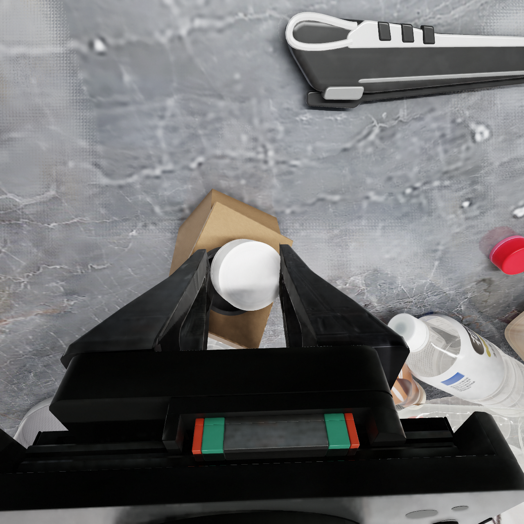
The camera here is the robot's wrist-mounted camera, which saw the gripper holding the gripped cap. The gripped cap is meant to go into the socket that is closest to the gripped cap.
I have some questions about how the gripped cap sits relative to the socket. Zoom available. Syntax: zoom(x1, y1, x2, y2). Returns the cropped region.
zoom(170, 200, 290, 320)
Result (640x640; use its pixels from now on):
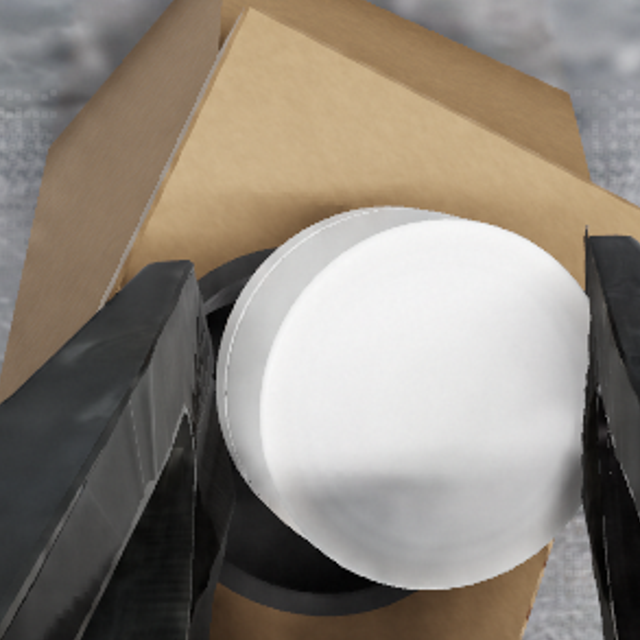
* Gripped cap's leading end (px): (386, 378)
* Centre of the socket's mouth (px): (321, 425)
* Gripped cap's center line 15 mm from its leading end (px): (438, 403)
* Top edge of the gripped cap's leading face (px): (410, 208)
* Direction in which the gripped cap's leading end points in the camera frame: [-0.34, -0.11, 0.93]
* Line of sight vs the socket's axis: 22°
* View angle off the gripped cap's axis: 18°

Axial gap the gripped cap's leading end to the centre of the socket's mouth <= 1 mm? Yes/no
No
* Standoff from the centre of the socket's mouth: 19.4 mm
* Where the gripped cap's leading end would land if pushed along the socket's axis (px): (323, 429)
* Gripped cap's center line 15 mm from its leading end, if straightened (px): (445, 331)

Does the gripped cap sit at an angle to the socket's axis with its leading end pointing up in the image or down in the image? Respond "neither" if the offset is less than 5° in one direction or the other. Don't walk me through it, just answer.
Up

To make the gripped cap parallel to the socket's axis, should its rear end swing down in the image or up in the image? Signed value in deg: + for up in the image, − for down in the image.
23

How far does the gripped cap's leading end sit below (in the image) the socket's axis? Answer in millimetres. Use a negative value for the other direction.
0.4

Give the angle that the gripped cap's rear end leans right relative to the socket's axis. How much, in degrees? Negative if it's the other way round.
0
